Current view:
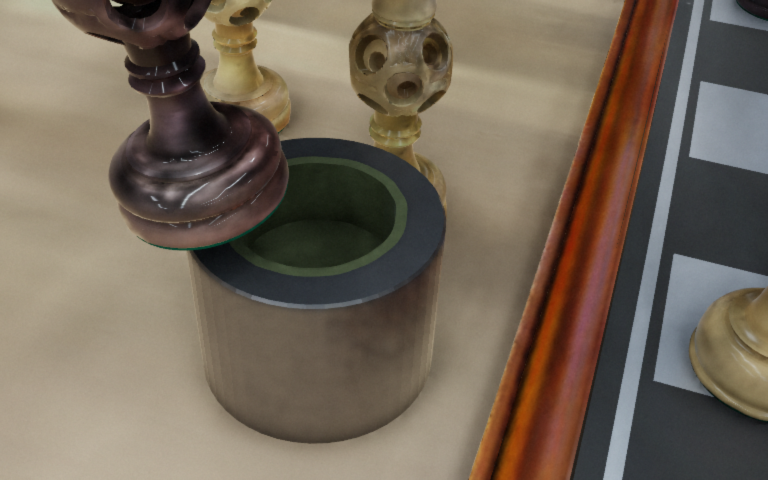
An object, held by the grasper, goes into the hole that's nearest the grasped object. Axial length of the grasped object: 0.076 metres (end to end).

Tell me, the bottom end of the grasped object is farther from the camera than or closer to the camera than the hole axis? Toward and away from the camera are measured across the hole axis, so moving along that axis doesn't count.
Closer
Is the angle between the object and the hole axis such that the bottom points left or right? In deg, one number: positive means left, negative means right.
-9
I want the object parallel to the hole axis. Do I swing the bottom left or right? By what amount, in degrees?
9° left
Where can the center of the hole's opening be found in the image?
(315, 212)
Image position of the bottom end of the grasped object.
(207, 194)
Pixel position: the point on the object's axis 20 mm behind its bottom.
(178, 103)
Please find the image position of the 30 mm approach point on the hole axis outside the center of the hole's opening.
(313, 81)
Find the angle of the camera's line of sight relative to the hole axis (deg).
50
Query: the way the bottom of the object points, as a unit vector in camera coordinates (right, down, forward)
[0.11, 0.72, 0.68]
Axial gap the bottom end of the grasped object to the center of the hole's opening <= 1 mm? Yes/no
No
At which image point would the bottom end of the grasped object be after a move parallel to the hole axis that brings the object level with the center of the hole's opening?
(213, 239)
